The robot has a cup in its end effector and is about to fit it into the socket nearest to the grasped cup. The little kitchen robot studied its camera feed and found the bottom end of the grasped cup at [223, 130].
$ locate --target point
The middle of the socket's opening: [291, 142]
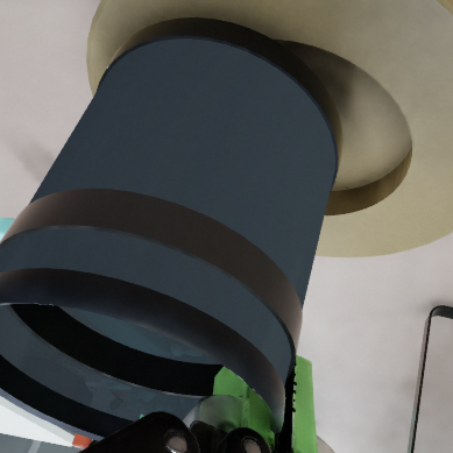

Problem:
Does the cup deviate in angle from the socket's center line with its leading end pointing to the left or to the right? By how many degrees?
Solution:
0°
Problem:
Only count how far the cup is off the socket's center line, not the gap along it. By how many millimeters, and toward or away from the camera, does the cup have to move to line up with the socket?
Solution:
2 mm away from the camera.
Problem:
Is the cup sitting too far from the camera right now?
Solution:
No
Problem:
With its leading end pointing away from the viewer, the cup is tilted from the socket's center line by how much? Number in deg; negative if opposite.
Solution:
7
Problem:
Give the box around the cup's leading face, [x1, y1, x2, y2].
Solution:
[105, 14, 344, 213]
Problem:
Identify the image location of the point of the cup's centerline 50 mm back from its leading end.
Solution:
[178, 243]
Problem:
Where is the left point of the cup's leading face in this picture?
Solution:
[104, 85]
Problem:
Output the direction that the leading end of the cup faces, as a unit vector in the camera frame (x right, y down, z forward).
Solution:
[0.19, -0.79, 0.58]
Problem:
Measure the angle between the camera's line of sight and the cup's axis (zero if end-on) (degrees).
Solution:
43°
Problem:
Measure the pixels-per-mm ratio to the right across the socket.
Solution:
2.9
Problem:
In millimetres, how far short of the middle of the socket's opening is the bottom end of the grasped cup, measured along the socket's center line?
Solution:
8 mm
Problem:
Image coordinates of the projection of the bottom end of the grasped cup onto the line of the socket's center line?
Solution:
[286, 158]
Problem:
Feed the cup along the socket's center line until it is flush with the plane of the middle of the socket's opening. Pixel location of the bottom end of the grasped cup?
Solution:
[230, 113]
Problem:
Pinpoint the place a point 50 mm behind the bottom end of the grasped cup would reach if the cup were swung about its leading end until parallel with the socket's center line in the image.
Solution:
[174, 253]
